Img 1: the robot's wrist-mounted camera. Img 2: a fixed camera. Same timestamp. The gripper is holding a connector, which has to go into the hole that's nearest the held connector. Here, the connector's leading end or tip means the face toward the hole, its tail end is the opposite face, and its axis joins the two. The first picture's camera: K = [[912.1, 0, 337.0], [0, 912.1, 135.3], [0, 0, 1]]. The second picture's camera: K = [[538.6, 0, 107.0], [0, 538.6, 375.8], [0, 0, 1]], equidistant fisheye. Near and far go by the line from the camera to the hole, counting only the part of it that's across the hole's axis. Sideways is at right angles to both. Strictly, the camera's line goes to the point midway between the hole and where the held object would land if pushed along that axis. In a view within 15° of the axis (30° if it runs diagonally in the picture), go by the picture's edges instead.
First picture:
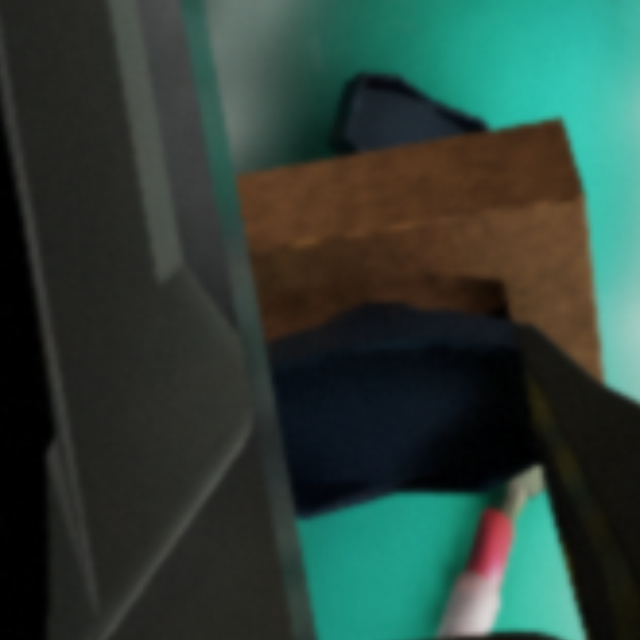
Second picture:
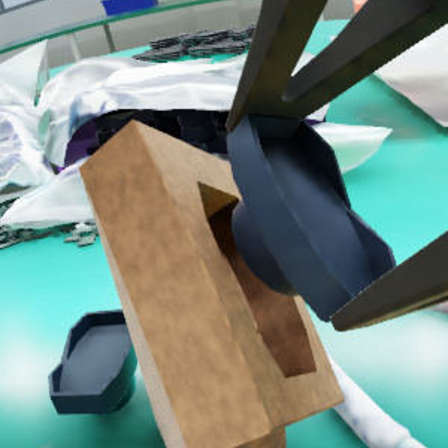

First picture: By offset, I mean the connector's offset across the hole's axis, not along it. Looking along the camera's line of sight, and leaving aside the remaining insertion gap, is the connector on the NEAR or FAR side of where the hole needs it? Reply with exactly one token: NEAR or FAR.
NEAR
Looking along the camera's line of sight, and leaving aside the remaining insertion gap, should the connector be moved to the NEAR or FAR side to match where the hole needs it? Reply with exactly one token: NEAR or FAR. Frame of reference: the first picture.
FAR
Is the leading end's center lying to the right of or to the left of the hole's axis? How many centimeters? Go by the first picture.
0.29 cm right
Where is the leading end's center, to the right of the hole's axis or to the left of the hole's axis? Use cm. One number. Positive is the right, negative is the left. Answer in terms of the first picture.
0.29
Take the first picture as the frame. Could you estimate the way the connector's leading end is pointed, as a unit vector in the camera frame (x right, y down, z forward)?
[0.08, -0.26, 0.96]
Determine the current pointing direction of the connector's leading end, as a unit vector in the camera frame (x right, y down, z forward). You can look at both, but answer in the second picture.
[-0.34, 0.34, 0.88]
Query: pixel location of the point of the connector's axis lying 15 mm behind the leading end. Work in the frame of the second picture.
[305, 217]
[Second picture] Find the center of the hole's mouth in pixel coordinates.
[260, 276]
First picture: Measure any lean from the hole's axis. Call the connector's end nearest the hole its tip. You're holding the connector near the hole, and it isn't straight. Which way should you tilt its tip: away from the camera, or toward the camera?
toward
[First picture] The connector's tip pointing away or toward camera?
away
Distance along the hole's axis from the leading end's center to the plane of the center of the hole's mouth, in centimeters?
0.70 cm
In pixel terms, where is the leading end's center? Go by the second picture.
[270, 249]
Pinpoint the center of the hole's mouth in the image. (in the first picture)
[365, 342]
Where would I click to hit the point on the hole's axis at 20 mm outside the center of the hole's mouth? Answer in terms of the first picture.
[366, 434]
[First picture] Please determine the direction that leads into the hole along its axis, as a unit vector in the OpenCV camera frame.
[0.01, -0.62, 0.79]
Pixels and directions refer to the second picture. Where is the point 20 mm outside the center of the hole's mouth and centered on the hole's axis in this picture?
[323, 239]
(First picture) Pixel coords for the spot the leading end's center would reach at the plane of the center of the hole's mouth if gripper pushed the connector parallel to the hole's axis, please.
[380, 327]
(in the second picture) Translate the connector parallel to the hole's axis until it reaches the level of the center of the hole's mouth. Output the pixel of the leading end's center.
[248, 263]
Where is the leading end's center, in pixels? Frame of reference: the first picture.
[380, 357]
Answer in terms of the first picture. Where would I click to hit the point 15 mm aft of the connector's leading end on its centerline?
[377, 402]
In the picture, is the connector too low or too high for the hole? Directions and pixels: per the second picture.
It's too high in the picture.
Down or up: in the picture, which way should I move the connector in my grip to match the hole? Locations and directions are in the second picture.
down
